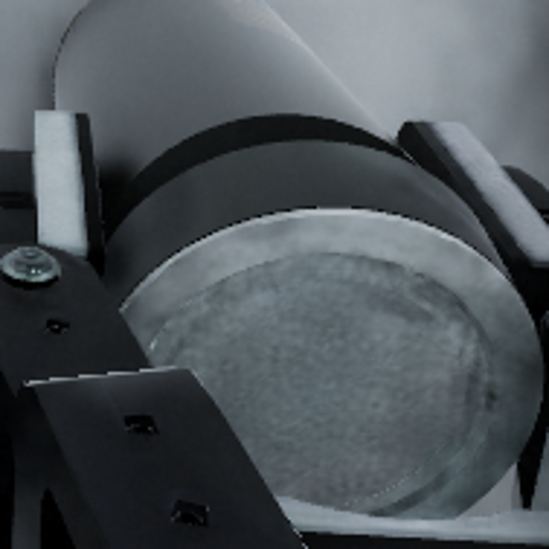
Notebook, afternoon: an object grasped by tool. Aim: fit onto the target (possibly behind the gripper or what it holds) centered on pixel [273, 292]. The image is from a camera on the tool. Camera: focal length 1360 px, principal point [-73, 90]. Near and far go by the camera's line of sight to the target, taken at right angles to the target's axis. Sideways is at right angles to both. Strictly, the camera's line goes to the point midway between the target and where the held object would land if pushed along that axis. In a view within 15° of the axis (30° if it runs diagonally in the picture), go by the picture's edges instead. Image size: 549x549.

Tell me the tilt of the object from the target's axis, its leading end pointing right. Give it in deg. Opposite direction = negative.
+6
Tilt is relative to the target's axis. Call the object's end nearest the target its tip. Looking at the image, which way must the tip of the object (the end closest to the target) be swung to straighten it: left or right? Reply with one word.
left
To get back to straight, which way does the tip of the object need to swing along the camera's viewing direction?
Away from the camera
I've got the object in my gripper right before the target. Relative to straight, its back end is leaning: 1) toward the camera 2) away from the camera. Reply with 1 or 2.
2
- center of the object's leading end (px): [288, 318]
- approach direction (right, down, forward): [0.06, -0.27, 0.96]
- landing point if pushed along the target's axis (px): [269, 275]
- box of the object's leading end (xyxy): [84, 141, 500, 473]
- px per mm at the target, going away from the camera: 8.5
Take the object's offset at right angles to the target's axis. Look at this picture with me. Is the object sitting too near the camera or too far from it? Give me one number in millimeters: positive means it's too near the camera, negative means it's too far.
+2.1 mm
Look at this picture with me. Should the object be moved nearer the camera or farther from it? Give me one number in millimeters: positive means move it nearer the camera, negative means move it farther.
-2.1 mm
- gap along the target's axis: 10.8 mm
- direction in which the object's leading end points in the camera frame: [0.07, -0.44, 0.89]
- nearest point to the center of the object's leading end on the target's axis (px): [293, 337]
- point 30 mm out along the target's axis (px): [337, 433]
